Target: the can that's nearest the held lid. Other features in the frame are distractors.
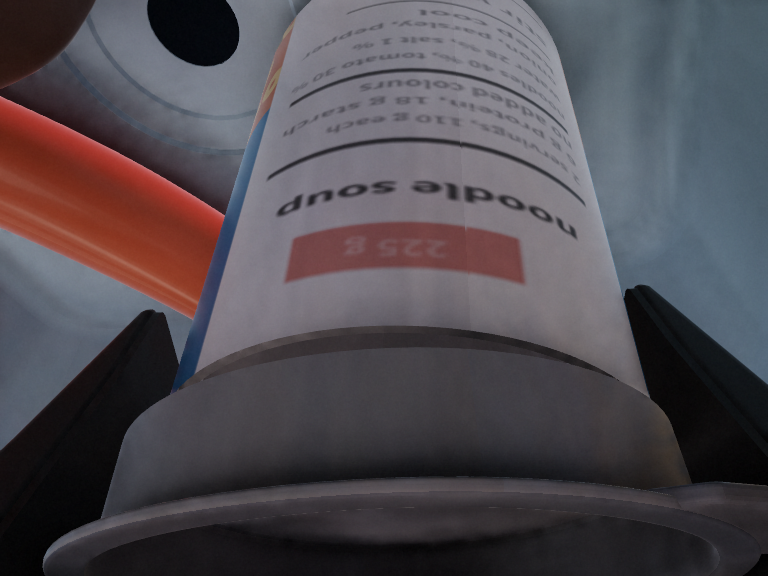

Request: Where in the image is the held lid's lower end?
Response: x=397, y=477
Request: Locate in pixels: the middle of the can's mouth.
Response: x=405, y=465
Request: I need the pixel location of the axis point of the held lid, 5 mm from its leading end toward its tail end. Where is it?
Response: x=398, y=522
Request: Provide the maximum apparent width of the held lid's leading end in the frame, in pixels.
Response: 552 px
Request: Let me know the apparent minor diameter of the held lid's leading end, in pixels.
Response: 195 px
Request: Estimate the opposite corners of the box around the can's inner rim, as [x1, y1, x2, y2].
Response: [171, 332, 651, 538]
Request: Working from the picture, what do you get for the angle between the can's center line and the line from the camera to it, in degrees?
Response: 66.8°
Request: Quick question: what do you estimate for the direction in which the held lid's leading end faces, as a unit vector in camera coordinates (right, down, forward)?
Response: [-0.02, -0.81, 0.59]
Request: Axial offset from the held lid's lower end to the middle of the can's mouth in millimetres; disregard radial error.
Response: 5.2 mm
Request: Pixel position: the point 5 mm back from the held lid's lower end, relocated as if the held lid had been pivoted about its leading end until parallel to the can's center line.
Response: x=395, y=521
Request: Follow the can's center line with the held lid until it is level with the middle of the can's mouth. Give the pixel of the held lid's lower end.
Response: x=398, y=435
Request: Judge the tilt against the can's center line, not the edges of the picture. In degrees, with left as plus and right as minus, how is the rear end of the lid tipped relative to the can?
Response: -3.7°
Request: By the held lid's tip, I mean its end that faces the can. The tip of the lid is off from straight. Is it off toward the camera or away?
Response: toward
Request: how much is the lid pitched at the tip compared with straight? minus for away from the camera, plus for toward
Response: +3.8°
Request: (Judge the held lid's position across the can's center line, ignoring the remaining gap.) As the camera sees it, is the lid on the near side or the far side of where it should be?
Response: the near side
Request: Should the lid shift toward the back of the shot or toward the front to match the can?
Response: Toward the back
